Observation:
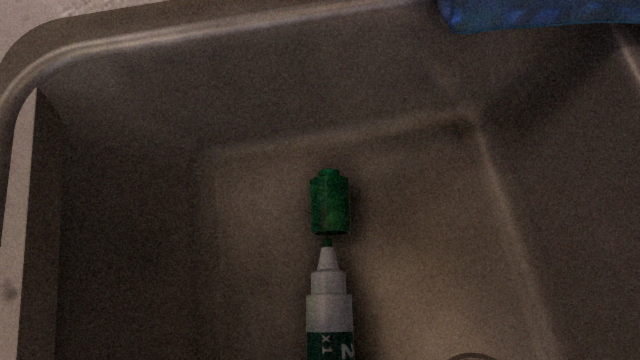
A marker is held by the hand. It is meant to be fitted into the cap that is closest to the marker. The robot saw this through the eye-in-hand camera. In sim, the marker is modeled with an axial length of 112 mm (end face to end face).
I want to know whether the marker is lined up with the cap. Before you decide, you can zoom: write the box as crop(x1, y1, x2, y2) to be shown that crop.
crop(270, 200, 390, 320)
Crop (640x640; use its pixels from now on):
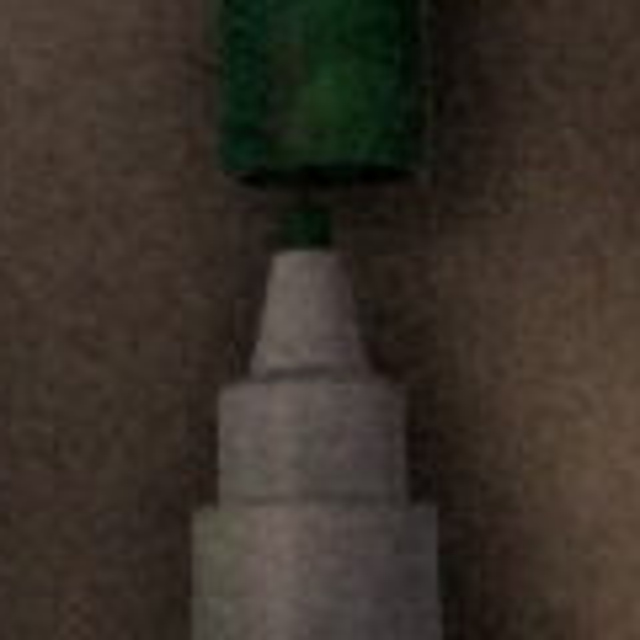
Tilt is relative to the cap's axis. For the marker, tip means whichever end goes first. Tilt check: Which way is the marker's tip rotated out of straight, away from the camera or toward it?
The tip is rotated 7° away from the camera.
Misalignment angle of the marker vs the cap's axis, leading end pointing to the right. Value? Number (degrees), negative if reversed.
0
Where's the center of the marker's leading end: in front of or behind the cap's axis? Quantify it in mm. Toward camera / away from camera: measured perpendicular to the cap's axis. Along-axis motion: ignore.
Hard to tell from this view: somewhere between 12 mm in front and 2 mm behind. A closer look or another angle would help.
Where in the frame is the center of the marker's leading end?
[305, 207]
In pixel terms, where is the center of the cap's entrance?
[326, 177]
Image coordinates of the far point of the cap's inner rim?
[325, 188]
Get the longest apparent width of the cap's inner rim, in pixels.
178 px
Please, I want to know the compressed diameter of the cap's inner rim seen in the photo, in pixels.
23 px
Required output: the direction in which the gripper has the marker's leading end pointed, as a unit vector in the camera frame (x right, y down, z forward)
[-0.02, -0.92, 0.39]
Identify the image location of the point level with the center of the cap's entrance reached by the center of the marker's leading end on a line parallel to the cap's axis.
[304, 173]
